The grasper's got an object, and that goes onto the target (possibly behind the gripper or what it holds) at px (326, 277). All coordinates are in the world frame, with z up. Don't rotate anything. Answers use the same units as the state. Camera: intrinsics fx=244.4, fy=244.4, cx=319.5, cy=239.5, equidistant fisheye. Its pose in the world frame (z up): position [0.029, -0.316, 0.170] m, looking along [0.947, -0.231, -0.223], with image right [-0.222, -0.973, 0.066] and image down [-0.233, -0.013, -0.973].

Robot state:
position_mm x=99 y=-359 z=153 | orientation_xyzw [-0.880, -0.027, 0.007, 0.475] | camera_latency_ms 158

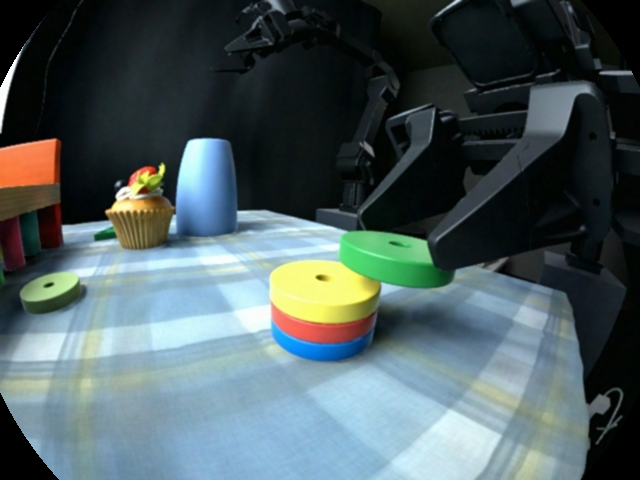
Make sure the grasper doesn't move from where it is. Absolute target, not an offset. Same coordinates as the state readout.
x=99 y=-359 z=153

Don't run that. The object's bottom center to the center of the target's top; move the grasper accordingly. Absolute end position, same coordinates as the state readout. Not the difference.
x=111 y=-337 z=144
